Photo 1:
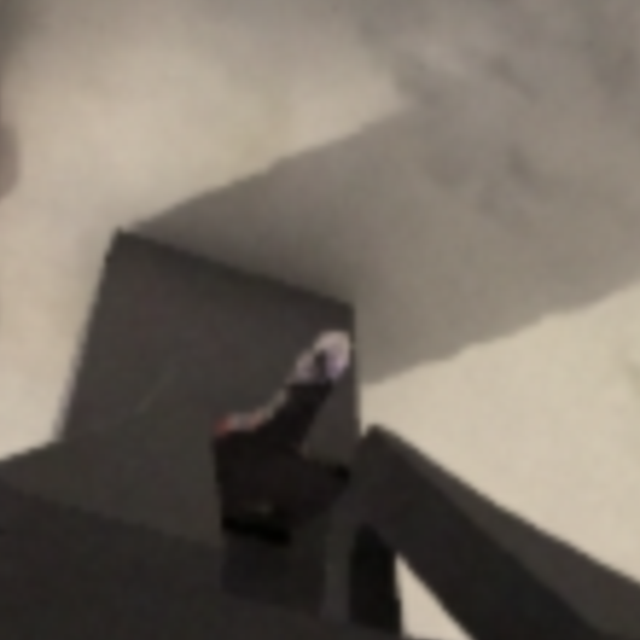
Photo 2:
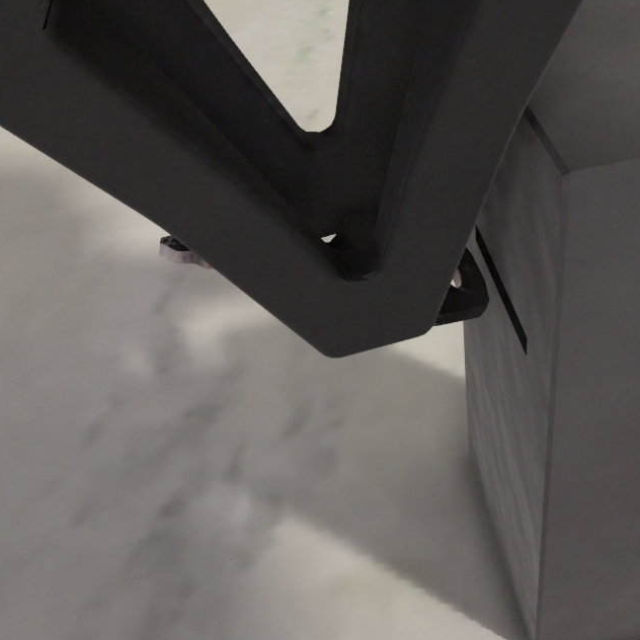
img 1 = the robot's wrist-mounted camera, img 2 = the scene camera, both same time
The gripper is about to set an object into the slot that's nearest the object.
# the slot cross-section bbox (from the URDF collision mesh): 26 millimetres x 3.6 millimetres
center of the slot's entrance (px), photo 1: [205, 515]
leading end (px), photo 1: [228, 511]
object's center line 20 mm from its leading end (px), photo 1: [271, 446]
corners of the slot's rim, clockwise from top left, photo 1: [118, 480], [292, 531], [291, 548], [115, 497]
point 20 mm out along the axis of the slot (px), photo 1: [252, 411]
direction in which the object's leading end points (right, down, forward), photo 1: [-0.31, 0.69, 0.66]
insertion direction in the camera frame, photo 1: [-0.35, 0.87, 0.35]
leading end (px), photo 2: [477, 273]
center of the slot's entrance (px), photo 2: [499, 284]
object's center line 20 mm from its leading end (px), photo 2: [344, 261]
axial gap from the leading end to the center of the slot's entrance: 2 mm
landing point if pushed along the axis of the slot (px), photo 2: [493, 270]
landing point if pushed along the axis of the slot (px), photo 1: [223, 522]
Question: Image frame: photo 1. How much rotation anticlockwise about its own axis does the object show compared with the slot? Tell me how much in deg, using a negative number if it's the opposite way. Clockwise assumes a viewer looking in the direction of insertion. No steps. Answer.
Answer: 0
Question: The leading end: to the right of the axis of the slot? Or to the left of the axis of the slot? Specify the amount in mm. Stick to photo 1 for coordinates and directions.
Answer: right, 3 mm
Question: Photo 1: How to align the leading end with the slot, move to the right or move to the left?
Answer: left
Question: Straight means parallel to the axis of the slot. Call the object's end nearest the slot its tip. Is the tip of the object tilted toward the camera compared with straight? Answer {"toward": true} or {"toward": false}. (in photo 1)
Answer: {"toward": false}
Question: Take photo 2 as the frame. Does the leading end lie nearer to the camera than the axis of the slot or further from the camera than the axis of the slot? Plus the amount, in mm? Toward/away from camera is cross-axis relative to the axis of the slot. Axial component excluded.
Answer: further, 2 mm
